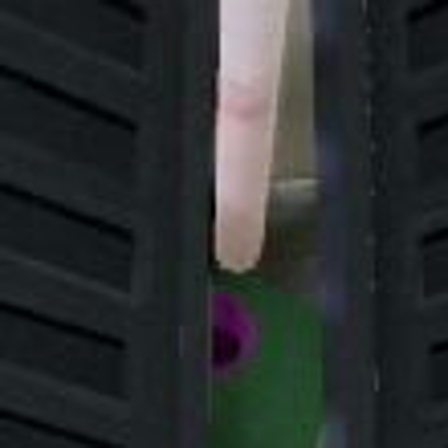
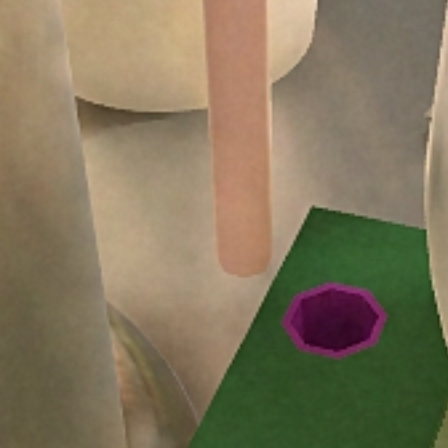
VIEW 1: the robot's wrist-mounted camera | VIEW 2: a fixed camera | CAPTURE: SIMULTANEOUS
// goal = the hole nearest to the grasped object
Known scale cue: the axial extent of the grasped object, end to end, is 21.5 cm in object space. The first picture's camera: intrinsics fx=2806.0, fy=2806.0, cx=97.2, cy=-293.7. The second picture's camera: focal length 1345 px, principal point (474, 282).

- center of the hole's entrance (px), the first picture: (209, 331)
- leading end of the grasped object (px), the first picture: (237, 249)
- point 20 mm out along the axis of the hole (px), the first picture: (208, 306)
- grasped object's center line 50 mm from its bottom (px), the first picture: (240, 186)
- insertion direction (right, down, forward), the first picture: [0.04, 0.35, 0.93]
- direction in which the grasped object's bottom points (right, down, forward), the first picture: [0.04, 0.31, 0.95]
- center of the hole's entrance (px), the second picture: (334, 319)
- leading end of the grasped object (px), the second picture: (244, 260)
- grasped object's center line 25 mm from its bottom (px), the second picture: (238, 59)
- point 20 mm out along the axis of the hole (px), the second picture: (330, 173)
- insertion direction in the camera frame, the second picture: [-0.05, 0.71, 0.70]
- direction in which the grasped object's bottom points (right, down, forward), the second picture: [-0.09, 0.72, 0.69]
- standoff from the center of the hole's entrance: 6.3 mm
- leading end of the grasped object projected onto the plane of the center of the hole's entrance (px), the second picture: (248, 303)
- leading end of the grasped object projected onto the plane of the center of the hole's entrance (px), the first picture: (237, 258)

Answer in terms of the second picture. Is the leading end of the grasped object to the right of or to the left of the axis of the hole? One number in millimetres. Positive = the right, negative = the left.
-9.0

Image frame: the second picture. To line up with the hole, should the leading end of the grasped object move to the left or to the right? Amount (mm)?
right, 9.0 mm

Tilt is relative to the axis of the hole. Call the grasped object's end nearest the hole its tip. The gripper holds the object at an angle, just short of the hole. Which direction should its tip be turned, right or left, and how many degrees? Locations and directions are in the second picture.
Right, 2.4 degrees

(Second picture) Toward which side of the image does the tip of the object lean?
Left

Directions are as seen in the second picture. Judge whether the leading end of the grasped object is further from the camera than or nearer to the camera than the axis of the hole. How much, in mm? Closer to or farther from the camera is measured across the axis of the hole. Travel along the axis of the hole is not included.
further, 3.2 mm

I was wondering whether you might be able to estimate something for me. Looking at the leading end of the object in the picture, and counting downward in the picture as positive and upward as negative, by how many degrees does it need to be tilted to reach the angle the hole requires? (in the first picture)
+2.4°

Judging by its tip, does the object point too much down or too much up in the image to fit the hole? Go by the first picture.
up

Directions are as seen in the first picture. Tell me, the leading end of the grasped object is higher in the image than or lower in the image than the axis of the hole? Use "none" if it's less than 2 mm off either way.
higher

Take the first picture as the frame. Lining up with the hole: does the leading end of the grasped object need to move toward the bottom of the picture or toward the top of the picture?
down

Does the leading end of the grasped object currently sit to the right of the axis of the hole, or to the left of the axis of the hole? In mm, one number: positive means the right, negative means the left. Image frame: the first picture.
3.5
